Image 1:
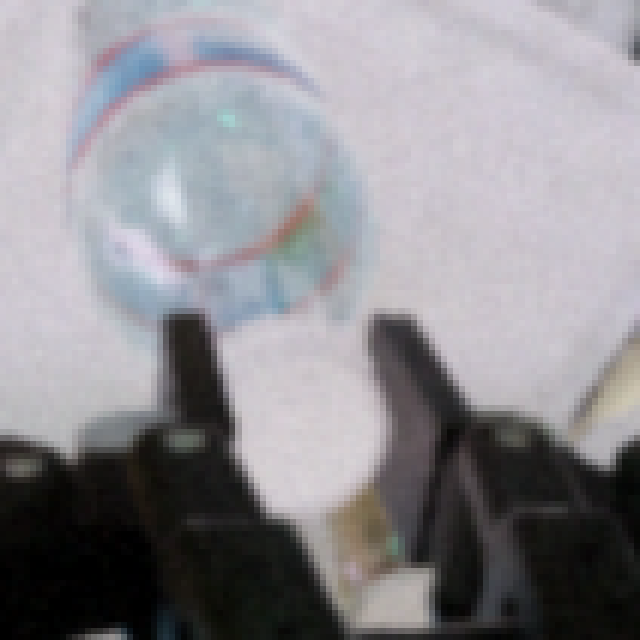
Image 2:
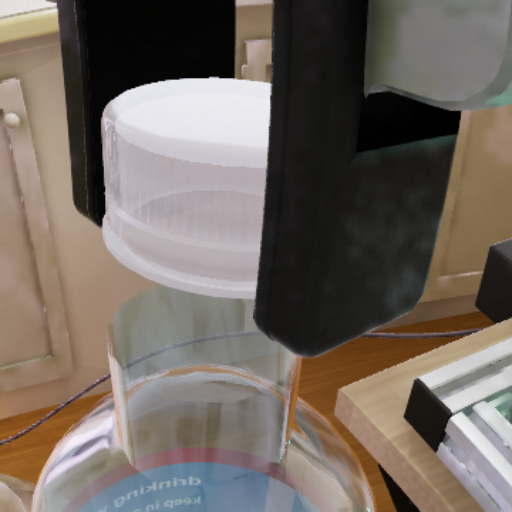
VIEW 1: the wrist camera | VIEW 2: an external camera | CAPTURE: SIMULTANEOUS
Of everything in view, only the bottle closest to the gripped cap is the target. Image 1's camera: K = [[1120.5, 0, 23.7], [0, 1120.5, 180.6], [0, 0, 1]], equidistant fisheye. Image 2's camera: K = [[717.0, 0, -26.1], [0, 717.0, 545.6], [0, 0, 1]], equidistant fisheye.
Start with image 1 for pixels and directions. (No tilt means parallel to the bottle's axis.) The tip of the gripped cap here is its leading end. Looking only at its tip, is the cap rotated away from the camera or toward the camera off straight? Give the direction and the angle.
Away from the camera, 6°
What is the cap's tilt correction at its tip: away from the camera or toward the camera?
The tip needs 6° toward the camera.
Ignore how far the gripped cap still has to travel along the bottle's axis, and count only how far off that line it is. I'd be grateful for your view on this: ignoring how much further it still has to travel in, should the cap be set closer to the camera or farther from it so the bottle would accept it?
farther
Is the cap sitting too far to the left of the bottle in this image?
No
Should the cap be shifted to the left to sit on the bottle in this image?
Yes
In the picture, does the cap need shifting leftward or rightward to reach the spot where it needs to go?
It needs shifting leftward.
